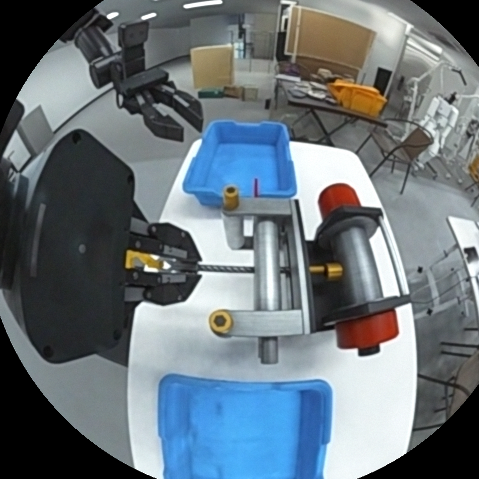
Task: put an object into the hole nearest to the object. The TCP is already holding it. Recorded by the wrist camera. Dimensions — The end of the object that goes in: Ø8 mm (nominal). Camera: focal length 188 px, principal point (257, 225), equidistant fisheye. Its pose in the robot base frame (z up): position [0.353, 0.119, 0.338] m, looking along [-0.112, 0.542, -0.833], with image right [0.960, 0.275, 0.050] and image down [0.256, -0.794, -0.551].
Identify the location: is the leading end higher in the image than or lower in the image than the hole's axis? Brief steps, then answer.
Leading end at (323, 269), hole at (325, 272)
Gap along the axis ≈ 1.0 mm
Pushed straight in, it lands at (323, 269)
Its miss has a component of 3.2 px toward the top of the picture
Scale that way ≈ 0.86 px/mm
Offset = 3.2 / 0.86 = 3.7 mm
=> higher

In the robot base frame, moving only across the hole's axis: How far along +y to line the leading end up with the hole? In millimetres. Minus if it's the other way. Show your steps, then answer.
Move toward the bottom of the picture ≈ 3.7 mm, along [0.26, -0.91, -0.33]
Move to the far side ≈ -4.3 mm, along [-0.08, 0.32, -0.94]
y: 3.7 × -0.91 + -4.3 × 0.32 = -4.7 mm
=> -4.7

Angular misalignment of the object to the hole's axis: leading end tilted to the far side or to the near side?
far side

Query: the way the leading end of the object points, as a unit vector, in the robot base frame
[0.96, 0.29, -0.04]

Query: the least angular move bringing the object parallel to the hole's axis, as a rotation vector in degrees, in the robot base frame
[1, -3, -1]
